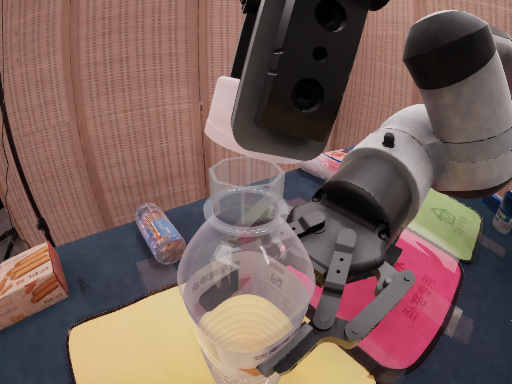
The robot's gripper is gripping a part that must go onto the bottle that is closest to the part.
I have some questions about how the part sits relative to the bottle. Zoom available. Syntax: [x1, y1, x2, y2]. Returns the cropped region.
[150, 80, 350, 280]
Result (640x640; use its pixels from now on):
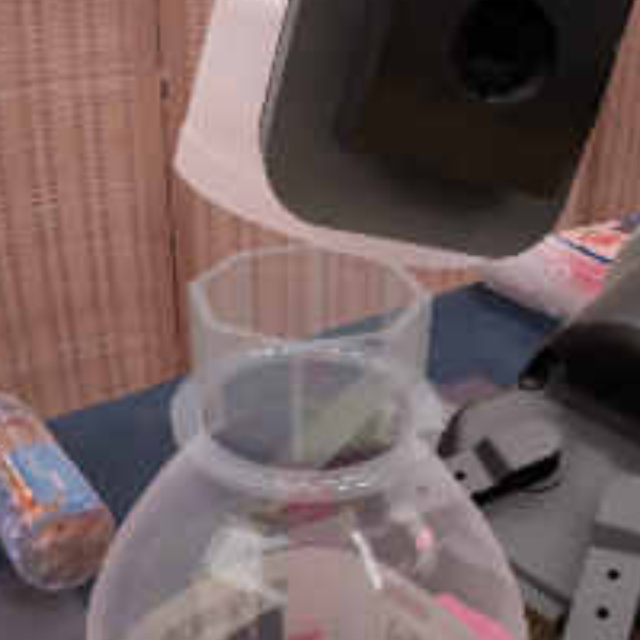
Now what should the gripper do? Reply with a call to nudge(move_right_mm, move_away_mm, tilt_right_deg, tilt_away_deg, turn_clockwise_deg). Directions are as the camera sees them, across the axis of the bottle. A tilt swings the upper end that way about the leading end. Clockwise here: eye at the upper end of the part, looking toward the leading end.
nudge(-2.6, 3.7, -14, -2, 0)
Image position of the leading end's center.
(336, 197)
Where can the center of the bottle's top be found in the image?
(308, 288)
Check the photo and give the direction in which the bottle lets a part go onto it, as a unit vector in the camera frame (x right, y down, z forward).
[-0.03, 0.87, 0.50]
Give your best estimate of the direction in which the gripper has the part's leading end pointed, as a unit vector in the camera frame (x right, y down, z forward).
[-0.28, 0.85, 0.44]
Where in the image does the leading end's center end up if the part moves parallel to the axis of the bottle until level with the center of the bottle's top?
(333, 304)
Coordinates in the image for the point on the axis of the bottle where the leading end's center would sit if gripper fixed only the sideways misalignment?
(311, 185)
